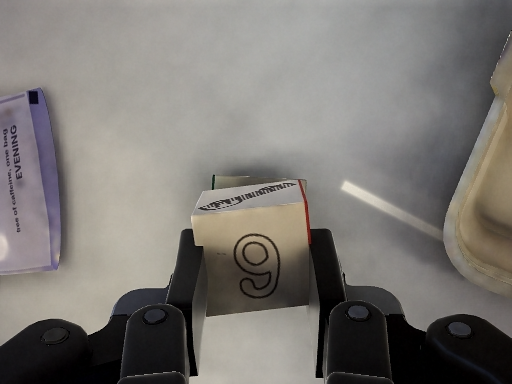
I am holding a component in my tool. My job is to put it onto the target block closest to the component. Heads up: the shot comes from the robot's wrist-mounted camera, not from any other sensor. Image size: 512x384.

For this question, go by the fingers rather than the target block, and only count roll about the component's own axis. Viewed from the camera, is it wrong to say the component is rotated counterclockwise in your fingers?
No

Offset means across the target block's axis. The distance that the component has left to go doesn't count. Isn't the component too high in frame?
No

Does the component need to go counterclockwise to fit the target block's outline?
No

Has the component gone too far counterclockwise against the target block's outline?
Yes

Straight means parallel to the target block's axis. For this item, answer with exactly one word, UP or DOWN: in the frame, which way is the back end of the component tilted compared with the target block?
DOWN

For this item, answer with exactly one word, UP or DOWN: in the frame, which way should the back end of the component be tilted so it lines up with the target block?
UP

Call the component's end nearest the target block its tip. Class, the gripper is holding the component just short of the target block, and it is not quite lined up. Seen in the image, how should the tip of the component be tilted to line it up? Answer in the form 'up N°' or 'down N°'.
down 11°
